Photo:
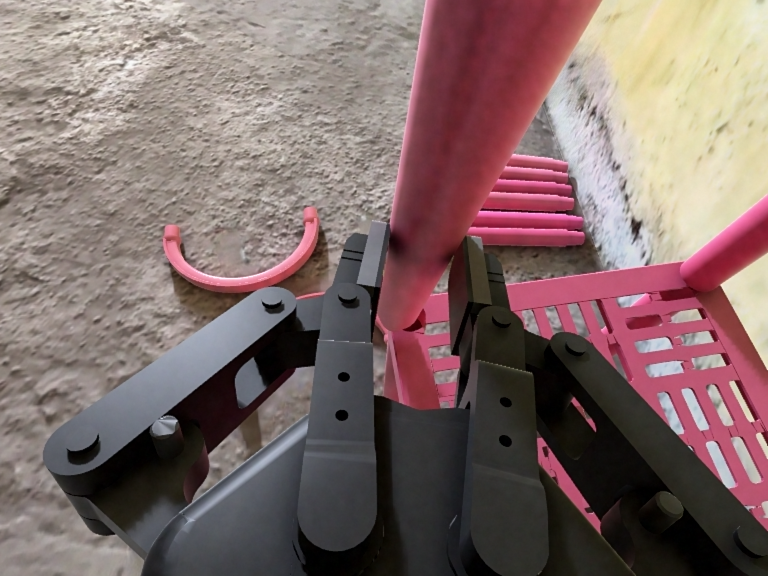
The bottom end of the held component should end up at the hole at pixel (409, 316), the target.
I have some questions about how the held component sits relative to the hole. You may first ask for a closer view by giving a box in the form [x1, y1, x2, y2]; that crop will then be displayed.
[310, 240, 430, 360]
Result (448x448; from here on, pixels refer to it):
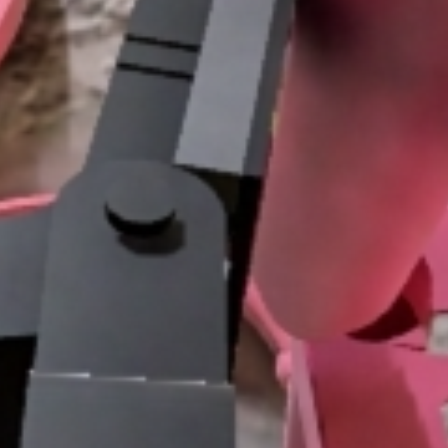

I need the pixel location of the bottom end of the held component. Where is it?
(315, 289)

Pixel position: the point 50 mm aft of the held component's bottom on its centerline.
(343, 212)

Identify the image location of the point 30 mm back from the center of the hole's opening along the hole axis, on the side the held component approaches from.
(384, 208)

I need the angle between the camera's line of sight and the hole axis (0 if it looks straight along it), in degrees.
24°

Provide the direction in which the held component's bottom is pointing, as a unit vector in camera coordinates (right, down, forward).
[-0.05, 0.28, 0.96]

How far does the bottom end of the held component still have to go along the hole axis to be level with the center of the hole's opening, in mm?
4.3 mm

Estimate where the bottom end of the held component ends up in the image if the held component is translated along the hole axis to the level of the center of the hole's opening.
(314, 299)

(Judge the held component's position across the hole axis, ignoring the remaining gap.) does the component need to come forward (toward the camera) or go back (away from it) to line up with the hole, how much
back, 4.3 mm

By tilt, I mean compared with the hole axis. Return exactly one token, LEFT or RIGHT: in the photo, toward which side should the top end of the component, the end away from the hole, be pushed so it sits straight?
LEFT

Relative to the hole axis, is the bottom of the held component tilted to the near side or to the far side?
far side

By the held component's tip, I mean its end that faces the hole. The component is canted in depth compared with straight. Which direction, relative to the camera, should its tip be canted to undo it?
Toward the camera

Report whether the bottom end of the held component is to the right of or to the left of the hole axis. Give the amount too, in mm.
left, 9.1 mm
